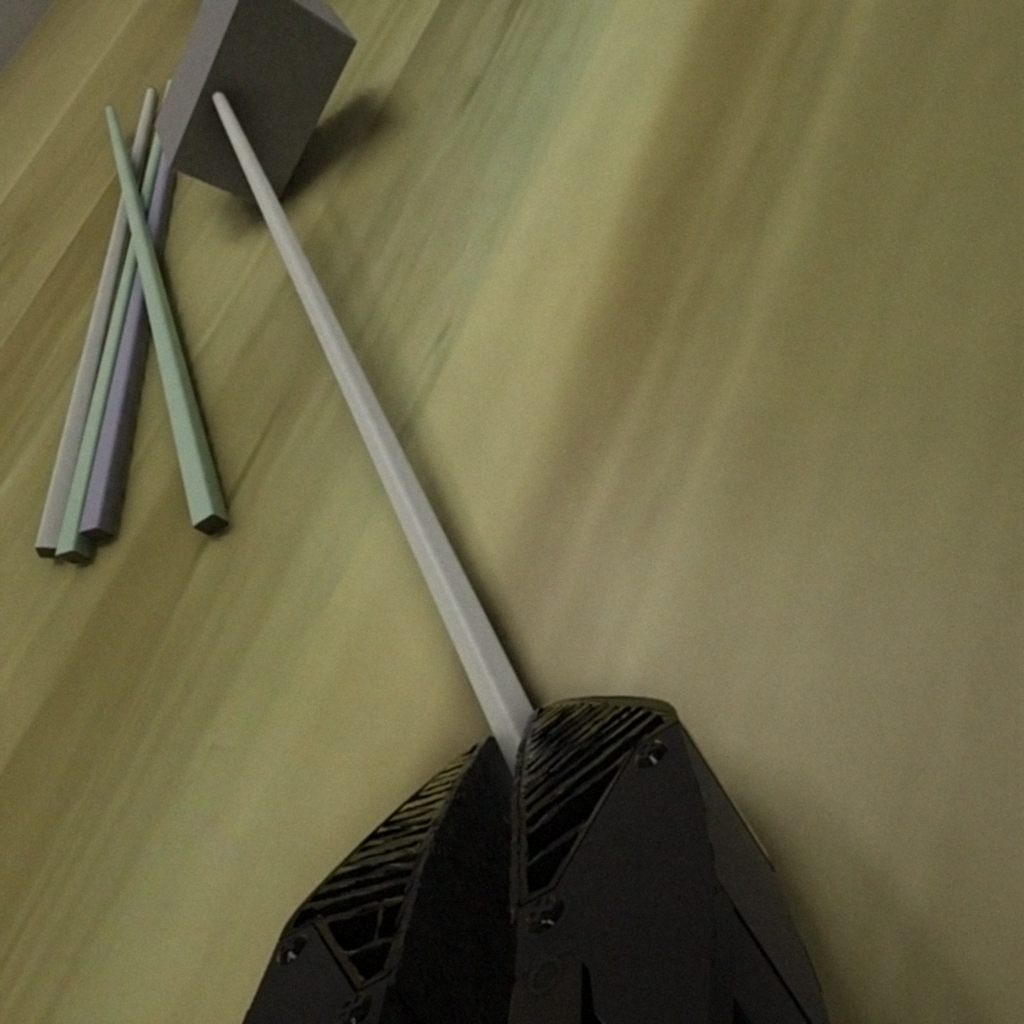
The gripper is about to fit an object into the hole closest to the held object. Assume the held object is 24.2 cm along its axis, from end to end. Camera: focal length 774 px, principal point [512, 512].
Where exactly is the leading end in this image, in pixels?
[218, 96]
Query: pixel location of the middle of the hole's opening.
[221, 104]
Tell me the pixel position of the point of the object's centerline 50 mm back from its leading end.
[265, 195]
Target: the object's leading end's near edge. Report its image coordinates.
[215, 90]
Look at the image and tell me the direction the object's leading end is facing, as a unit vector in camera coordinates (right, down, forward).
[-0.43, -0.80, 0.42]
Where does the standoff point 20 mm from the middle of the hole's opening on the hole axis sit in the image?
[234, 133]
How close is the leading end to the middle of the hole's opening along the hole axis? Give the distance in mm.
1.4 mm
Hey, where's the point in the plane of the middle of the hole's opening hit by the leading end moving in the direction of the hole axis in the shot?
[217, 94]
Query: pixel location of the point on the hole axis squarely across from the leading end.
[222, 106]
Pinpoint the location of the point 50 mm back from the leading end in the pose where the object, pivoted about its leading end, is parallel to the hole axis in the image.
[253, 172]
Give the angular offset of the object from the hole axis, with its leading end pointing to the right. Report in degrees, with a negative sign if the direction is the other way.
-0.3
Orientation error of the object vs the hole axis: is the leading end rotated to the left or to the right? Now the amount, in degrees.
Left, 0.3°
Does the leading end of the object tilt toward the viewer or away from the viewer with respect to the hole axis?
Toward
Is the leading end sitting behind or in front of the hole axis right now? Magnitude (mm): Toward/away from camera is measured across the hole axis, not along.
In front, 3.2 mm
